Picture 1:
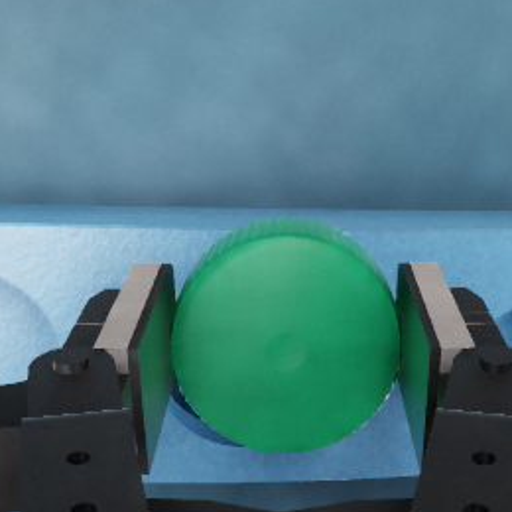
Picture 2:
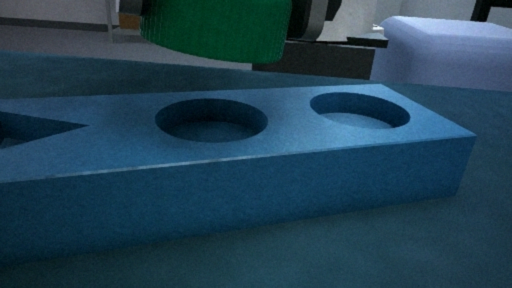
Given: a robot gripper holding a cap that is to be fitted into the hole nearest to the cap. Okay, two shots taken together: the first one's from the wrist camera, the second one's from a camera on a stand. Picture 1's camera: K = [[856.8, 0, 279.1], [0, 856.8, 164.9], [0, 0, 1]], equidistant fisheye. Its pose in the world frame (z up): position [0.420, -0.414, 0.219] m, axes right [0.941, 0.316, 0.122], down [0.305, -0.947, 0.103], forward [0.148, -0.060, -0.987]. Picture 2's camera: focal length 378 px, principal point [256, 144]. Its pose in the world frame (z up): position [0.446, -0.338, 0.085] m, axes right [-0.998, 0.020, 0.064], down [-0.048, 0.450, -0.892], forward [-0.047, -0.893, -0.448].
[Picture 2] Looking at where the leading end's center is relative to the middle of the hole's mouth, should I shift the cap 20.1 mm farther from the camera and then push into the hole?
No. Tilt the cap's rear end 7° left, pivoting on its leading end. Then make that move, and slide it straight in.
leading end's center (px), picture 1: [286, 323]
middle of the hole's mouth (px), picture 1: [246, 364]
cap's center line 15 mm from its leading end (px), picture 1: [285, 347]
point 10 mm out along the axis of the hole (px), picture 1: [249, 379]
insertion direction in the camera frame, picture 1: [-0.12, -0.10, 0.99]
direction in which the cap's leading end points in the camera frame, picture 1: [0.01, -0.09, 1.00]
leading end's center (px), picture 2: [212, 43]
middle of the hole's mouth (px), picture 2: [212, 117]
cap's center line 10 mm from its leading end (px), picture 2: [217, 8]
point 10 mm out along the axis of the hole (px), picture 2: [212, 92]
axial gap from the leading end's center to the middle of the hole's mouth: 32.5 mm
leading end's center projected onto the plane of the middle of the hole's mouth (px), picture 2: [211, 141]
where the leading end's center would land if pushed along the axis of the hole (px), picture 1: [267, 283]

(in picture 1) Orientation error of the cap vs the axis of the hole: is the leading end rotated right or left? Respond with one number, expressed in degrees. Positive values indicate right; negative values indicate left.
+7
